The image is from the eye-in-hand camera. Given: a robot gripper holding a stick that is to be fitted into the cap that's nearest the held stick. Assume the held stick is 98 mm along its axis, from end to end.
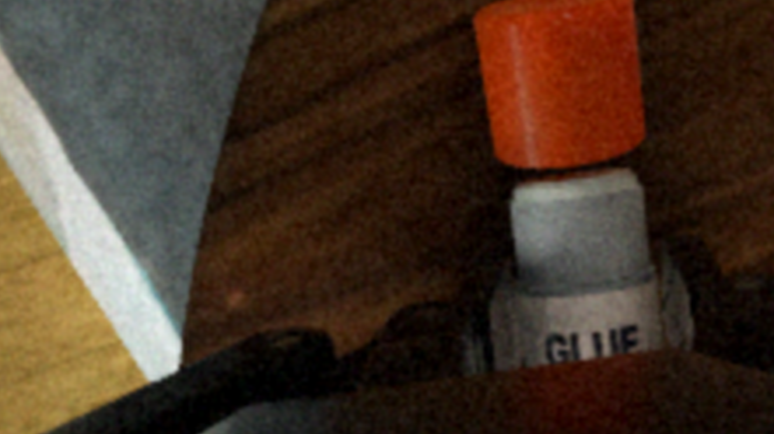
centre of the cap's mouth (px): (570, 142)
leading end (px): (573, 175)
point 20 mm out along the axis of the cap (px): (583, 243)
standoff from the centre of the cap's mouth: 6.2 mm
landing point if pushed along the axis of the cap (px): (569, 142)
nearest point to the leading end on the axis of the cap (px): (574, 175)

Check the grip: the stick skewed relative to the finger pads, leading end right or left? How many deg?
1 degree left

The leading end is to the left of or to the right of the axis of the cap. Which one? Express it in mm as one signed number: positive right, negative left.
-0.2

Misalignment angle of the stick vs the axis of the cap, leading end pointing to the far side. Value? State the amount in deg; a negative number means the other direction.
16

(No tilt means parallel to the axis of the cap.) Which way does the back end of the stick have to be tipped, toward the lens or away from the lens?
Away from the lens
